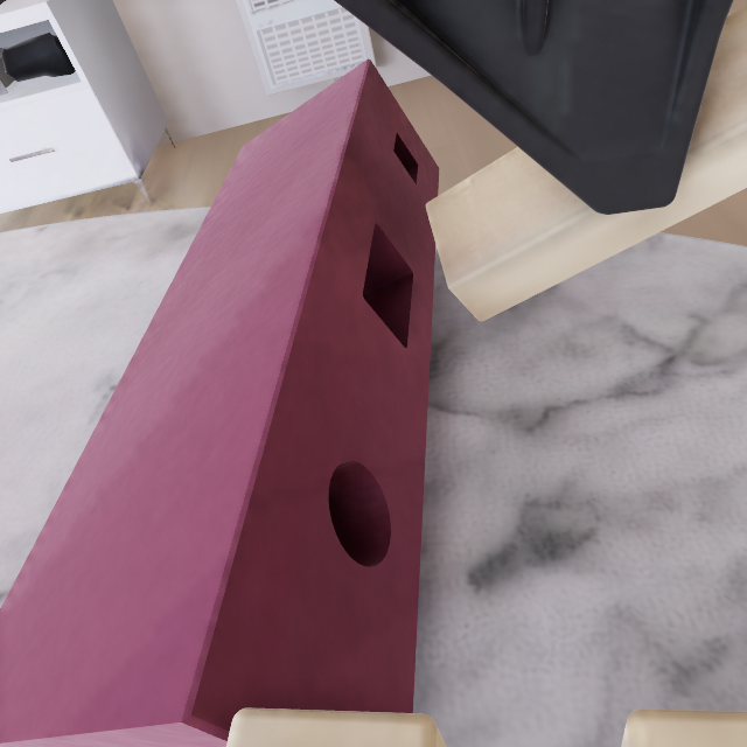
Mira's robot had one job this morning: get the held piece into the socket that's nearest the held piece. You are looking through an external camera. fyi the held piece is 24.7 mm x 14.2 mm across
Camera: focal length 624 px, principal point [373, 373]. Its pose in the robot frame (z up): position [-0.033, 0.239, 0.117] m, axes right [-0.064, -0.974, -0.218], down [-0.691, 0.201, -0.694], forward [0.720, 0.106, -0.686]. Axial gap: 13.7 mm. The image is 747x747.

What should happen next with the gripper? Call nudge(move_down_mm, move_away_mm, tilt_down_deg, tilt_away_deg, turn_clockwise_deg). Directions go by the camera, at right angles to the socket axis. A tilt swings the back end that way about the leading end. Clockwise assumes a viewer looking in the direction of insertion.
nudge(-1.6, -1.0, 4, -4, 15)
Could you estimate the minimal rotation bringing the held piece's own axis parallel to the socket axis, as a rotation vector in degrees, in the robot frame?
[1, -2, -5]
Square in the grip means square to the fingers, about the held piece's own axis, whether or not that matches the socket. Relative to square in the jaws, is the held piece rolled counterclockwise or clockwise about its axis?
counterclockwise
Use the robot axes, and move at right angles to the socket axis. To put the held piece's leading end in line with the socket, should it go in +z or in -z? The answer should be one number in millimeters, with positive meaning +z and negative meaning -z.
1.8
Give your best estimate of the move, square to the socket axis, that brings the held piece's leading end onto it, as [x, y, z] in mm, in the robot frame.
[0.1, 0.7, 1.8]
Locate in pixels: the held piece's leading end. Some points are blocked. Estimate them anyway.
[451, 262]
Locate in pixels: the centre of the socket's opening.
[390, 283]
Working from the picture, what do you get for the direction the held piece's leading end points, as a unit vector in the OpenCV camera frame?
[-0.82, 0.42, 0.40]
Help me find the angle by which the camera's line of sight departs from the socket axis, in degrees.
67°
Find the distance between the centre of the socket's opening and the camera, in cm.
13.5 cm
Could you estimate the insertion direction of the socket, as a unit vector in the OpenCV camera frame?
[-0.82, 0.34, 0.46]
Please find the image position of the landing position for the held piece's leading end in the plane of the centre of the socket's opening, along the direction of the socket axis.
[395, 289]
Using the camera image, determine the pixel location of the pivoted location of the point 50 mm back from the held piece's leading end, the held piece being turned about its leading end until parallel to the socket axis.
[711, 139]
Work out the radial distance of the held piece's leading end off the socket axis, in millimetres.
1.9 mm
